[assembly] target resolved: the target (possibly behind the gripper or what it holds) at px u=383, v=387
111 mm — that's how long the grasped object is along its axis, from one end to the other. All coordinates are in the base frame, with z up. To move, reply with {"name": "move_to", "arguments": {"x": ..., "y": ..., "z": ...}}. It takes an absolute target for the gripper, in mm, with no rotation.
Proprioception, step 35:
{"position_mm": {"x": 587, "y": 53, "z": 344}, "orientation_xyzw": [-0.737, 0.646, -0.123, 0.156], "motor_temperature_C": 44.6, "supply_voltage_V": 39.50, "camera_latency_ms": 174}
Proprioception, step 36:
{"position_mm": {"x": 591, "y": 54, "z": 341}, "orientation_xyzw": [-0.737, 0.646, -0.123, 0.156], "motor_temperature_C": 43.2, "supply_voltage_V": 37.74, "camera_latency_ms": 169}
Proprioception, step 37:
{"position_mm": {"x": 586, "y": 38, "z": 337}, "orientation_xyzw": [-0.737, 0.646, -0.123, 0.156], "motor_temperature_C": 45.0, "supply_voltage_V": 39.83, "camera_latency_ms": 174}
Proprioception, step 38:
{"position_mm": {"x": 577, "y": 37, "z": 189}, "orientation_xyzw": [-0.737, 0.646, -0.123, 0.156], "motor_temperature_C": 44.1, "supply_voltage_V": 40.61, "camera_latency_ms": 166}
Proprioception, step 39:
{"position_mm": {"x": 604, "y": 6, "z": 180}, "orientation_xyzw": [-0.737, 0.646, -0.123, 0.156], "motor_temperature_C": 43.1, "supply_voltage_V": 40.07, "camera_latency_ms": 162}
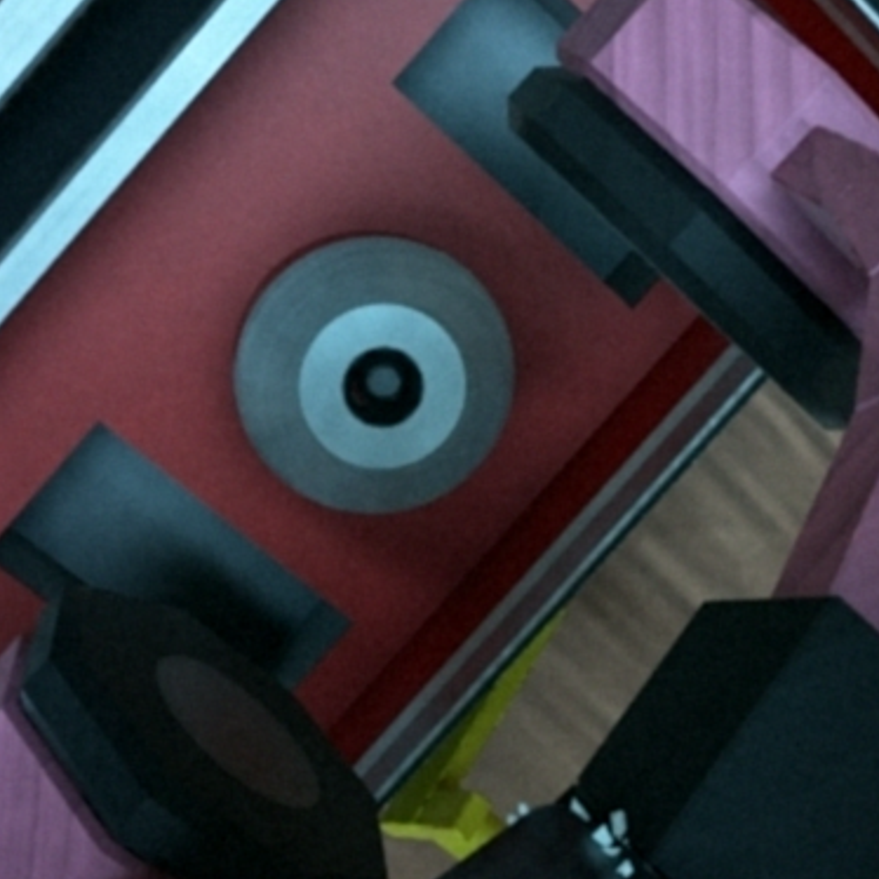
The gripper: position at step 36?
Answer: {"x": 591, "y": 54, "z": 341}

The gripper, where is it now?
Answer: {"x": 604, "y": 6, "z": 180}

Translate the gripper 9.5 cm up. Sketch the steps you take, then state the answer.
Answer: Now at {"x": 604, "y": 6, "z": 180}
Move by {"x": 0, "y": 0, "z": 95}
x: 604 + 0 = 604
y: 6 + 0 = 6
z: 180 + 95 = 275
=> {"name": "move_to", "arguments": {"x": 604, "y": 6, "z": 275}}
